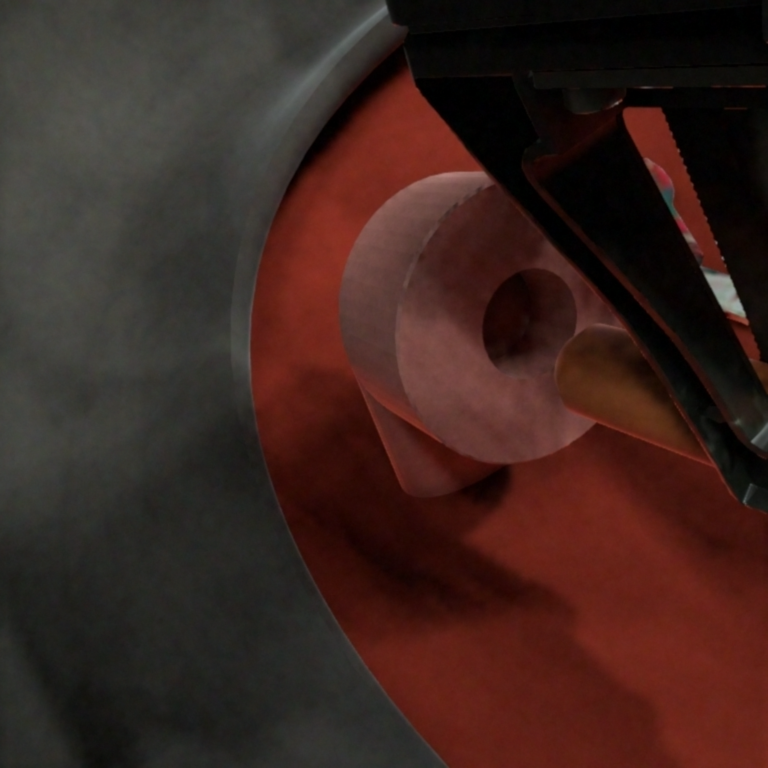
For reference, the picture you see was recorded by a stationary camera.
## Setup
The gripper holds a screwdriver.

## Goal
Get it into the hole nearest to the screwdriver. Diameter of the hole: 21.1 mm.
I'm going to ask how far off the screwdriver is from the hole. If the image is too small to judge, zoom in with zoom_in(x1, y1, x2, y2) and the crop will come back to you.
zoom_in(440, 170, 760, 490)
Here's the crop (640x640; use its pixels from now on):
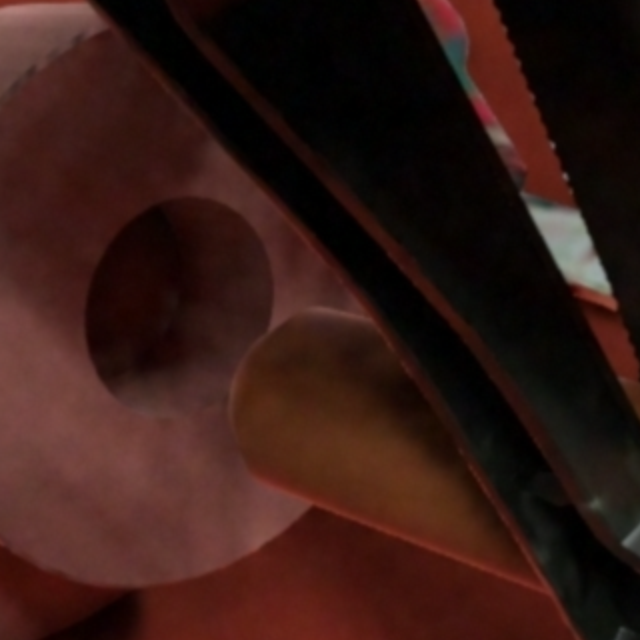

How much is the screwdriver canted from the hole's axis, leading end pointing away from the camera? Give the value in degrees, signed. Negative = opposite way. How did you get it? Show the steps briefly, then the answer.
If it were straight, the screwdriver would be seen about 39° from end-on
It's seen about 59° from end-on
Its rear end leans 59 - 39 = 20° away from the camera, so its leading end points towards the camera
So: -20

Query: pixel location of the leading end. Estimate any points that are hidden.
(257, 385)

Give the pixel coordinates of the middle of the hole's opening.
(181, 309)

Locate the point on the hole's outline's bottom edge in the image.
(145, 415)

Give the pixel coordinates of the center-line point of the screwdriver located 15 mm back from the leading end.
(411, 433)

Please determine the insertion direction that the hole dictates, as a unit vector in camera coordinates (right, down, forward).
[-0.40, -0.23, 0.88]

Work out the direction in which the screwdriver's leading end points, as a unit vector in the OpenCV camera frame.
[-0.67, -0.28, 0.68]

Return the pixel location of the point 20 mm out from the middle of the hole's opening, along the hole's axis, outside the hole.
(318, 349)

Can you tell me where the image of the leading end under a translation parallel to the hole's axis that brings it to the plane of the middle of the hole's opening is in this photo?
(174, 357)
